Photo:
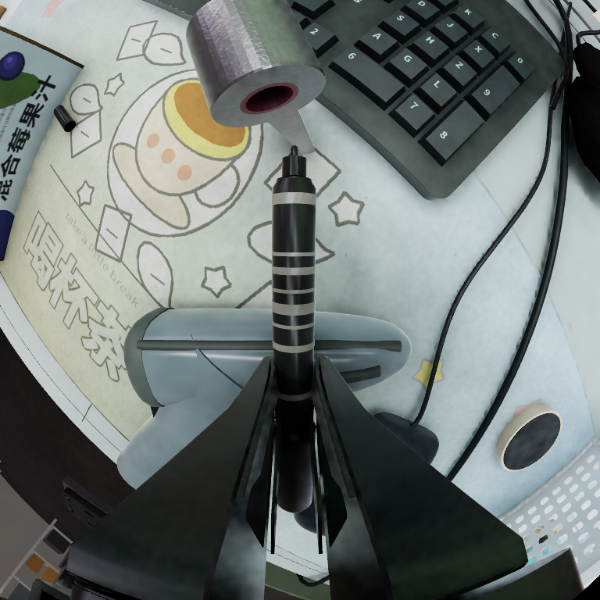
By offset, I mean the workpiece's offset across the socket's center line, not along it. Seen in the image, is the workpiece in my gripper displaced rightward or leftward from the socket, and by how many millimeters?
Rightward, 1.8 mm
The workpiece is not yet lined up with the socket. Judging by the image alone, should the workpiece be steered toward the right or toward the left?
Toward the left
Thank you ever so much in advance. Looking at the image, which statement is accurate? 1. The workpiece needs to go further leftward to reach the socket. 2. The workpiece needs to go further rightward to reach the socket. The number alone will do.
1
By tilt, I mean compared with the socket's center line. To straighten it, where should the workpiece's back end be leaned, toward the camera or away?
It should be leaned away from the camera.
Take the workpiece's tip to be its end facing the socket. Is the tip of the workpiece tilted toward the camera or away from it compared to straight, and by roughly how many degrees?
Away from the camera, 2°
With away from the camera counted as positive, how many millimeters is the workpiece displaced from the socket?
8.0 mm
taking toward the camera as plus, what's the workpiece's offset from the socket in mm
-8.0 mm
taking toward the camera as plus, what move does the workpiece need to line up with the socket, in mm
+8.0 mm
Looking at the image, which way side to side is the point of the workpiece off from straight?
Right
